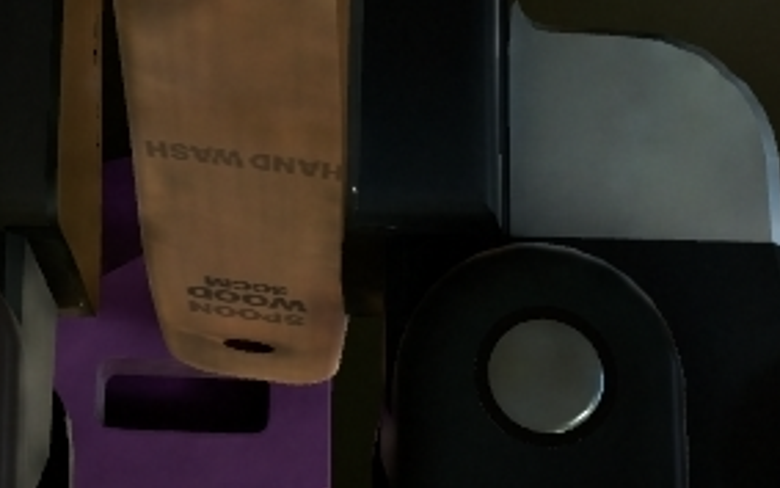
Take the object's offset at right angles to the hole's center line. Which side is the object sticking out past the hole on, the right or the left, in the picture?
right

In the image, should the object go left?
Yes

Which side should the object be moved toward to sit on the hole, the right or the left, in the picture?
left

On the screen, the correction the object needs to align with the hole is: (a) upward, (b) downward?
(b) downward

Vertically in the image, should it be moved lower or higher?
Lower

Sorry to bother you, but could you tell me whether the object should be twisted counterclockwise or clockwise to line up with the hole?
Counterclockwise

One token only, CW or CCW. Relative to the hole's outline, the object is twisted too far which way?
CW

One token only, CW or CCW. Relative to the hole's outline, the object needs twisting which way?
CCW
